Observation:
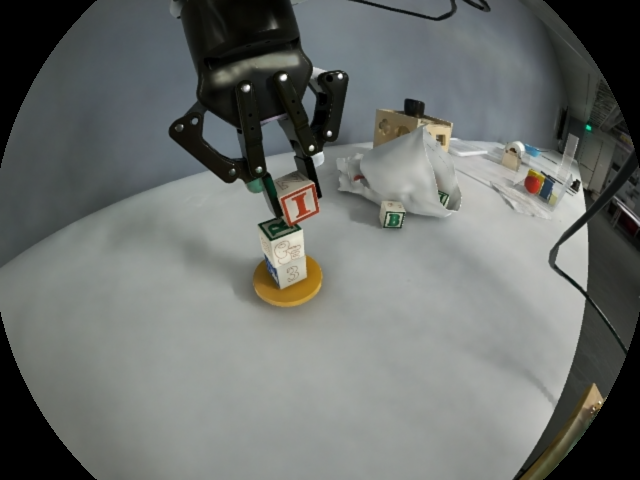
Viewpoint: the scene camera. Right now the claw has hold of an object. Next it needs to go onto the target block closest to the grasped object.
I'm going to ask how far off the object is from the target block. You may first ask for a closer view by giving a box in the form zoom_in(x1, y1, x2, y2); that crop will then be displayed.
zoom_in(220, 160, 350, 290)
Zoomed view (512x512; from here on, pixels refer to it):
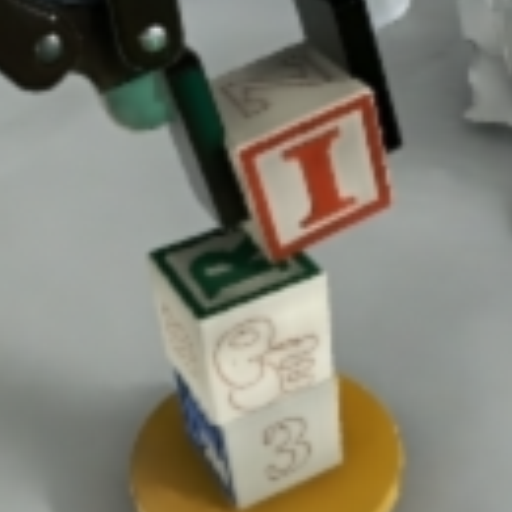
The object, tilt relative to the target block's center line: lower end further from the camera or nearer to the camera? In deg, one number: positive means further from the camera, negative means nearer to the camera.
6
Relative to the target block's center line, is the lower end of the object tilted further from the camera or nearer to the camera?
further
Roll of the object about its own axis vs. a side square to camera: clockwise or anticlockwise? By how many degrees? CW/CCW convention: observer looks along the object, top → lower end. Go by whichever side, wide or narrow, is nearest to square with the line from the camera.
17 degrees anticlockwise
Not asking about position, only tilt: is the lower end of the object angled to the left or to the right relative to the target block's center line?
right
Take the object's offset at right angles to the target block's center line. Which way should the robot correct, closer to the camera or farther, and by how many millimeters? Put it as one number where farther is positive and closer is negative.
-12.8 mm
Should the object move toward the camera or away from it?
toward
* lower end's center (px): (304, 201)
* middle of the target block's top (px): (233, 261)
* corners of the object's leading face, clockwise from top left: (219, 198), (332, 145), (395, 206), (272, 267)
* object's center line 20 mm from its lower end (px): (284, 128)
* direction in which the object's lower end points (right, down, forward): [0.15, 0.69, 0.71]
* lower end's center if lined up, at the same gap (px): (230, 240)
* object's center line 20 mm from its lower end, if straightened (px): (299, 121)
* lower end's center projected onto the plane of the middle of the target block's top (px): (305, 221)
